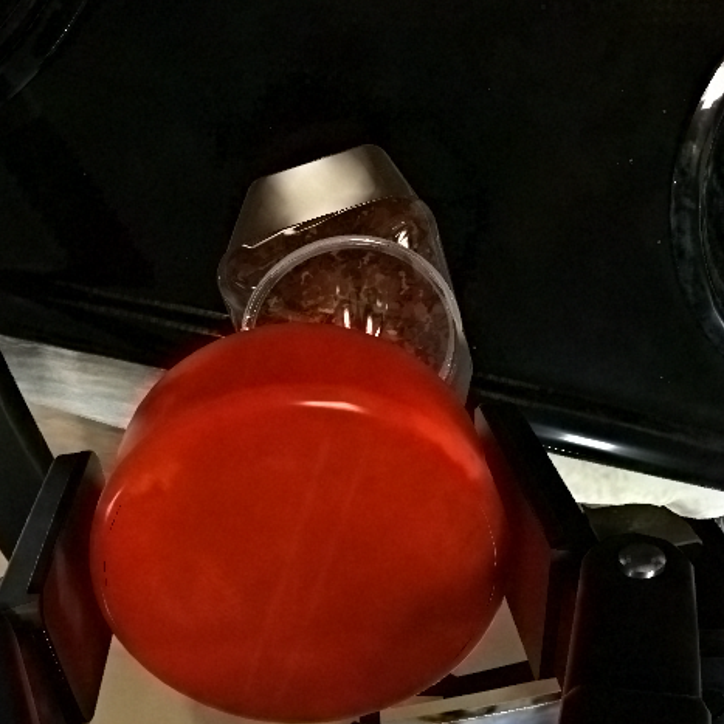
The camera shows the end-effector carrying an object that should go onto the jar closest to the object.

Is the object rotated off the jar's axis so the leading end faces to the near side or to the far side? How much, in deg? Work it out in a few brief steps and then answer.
If it were straight, the object would be seen about 33° from end-on
It's seen about 32° from end-on
Its tail end leans 33 - 32 = 1° to the near side, so its leading end points to the far side
Answer: 1° to the far side
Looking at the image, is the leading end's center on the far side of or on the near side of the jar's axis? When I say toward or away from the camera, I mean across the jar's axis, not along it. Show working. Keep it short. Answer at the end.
Leading end at [299, 498], jar at [357, 380]
Gap along the axis ≈ 57.1 mm
Pushed straight on, it lands at [300, 353]
Its miss has a component of 30.7 px to the near side
Scale that way ≈ 4.24 px/mm
Offset = 30.7 / 4.24 = 7.2 mm
Answer: Near side
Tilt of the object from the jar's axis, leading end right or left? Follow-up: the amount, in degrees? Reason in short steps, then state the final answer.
Leading end at [299, 498]
20 mm back along its center line: [298, 580]
If it were straight, that would be at [298, 581]
The difference has a component of 0.3 px left
At about 7.71 px/mm, that's 0.3 / 7.71 = 0.0 mm
Its tail end leans asin(0.0 / 20) = 0° that way
Answer: 0°
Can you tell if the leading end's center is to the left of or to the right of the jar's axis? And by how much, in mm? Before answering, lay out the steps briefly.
Leading end at [299, 498], jar at [357, 380]
Gap along the axis ≈ 57.1 mm
Pushed straight on, it lands at [300, 353]
Its miss has a component of 55.0 px left
Scale that way ≈ 4.62 px/mm
Offset = 55.0 / 4.62 = 11.9 mm
Answer: 11.9 mm left
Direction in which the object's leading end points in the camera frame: [0.01, -0.44, 0.90]
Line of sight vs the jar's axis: 25°
